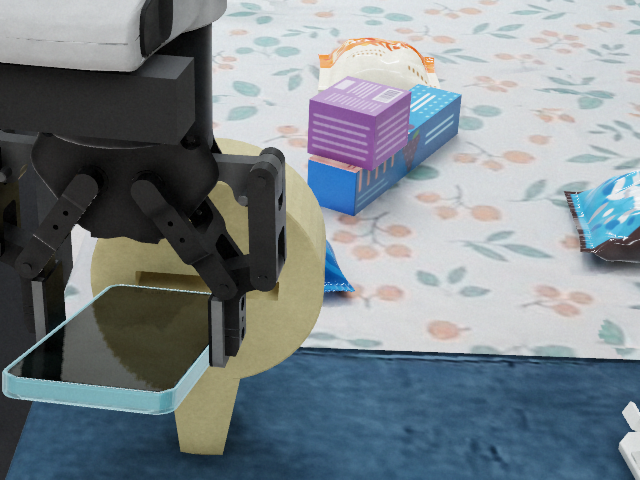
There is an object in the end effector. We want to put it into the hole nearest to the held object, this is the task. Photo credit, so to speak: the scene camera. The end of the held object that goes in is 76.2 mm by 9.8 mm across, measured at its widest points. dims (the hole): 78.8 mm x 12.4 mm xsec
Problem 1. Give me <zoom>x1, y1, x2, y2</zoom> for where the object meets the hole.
<zoom>30, 100, 410, 480</zoom>
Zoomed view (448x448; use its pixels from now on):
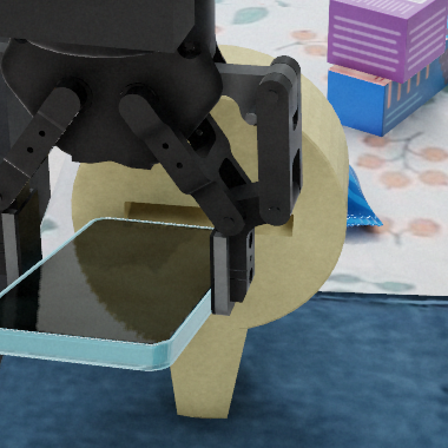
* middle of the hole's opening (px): (208, 219)
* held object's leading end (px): (176, 233)
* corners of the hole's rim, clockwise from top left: (124, 201), (293, 214), (292, 236), (124, 224)
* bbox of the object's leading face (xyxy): [104, 216, 249, 251]
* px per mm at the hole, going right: 2.2
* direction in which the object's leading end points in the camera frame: [0.15, -0.22, 0.96]
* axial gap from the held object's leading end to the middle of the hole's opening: 14.2 mm
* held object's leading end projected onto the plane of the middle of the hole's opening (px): (180, 217)

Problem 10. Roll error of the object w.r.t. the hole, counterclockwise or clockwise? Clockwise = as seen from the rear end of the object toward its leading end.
counterclockwise

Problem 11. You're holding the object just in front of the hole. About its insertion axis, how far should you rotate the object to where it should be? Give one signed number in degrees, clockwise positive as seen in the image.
+2°

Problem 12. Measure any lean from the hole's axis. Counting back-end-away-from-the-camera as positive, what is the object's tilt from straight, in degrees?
-14 degrees

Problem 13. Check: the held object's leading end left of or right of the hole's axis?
left

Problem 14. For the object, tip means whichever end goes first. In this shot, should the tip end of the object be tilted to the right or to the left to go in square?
It should be tilted to the left.

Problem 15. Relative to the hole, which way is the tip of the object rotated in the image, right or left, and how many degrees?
Right, 11 degrees
